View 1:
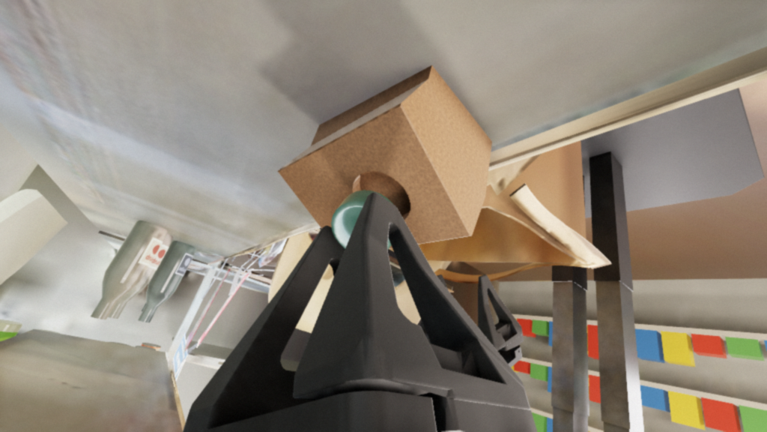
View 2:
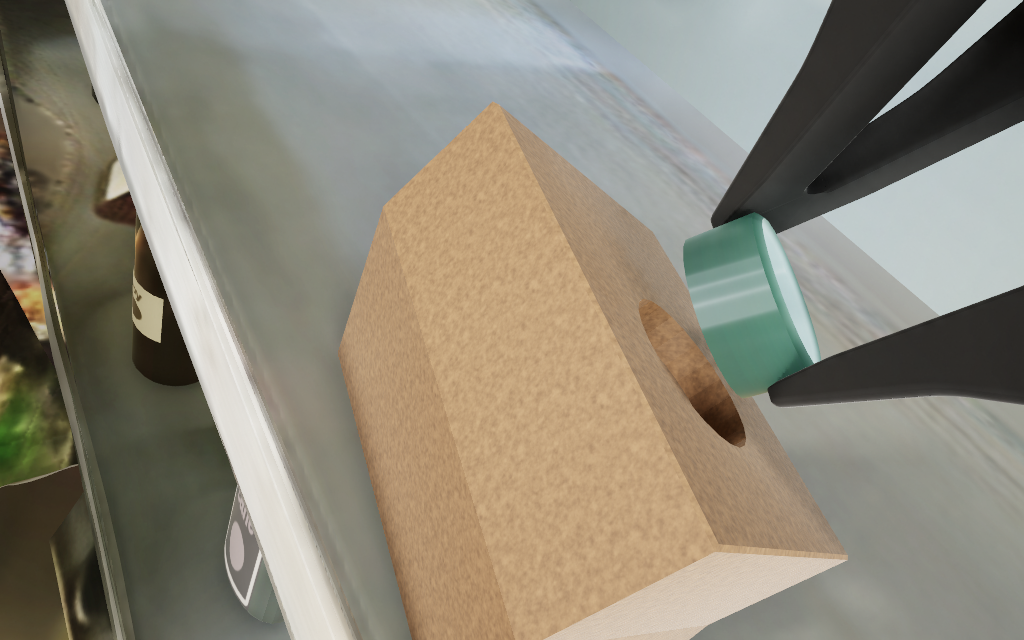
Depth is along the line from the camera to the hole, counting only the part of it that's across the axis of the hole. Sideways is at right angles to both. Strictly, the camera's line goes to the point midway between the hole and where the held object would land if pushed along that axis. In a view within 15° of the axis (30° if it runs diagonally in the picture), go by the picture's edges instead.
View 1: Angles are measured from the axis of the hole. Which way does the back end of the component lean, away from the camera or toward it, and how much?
Toward the camera, 15.3 degrees.
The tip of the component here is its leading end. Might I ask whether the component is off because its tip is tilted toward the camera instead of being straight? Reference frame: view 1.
No
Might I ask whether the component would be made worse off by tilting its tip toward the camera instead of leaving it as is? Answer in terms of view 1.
No
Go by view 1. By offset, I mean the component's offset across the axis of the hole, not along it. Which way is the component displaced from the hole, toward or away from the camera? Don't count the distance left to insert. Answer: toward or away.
away
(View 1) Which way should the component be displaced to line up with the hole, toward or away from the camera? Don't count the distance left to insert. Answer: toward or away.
toward
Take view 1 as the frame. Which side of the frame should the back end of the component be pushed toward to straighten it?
Left
